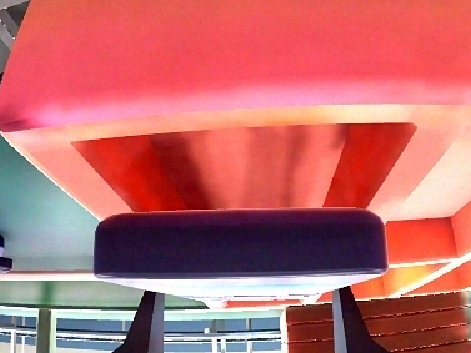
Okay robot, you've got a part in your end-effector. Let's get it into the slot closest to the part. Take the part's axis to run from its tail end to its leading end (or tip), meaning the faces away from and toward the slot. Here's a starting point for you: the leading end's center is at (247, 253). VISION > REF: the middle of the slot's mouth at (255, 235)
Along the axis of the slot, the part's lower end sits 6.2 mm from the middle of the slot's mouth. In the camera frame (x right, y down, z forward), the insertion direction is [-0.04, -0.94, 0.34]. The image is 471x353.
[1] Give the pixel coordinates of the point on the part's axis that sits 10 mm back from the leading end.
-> (248, 284)
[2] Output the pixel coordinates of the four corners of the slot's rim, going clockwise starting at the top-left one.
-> (71, 141), (420, 122), (324, 269), (194, 275)
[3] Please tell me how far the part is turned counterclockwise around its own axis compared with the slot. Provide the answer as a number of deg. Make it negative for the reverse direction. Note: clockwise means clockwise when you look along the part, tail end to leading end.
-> -1
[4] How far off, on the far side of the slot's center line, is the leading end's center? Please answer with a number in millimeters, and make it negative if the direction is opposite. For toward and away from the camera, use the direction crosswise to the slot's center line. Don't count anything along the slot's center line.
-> 0.7
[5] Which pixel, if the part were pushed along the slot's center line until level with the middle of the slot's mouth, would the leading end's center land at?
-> (247, 236)
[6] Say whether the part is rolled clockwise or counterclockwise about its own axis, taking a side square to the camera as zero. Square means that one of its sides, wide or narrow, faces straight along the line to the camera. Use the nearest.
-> Counterclockwise
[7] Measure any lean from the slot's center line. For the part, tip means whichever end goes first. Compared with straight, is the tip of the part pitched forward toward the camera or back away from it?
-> The tip is pitched forward toward the camera.
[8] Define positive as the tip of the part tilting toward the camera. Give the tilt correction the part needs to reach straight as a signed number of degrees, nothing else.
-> -5
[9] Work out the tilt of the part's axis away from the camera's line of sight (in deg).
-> 82
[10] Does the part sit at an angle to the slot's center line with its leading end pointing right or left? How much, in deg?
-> 1 degree right
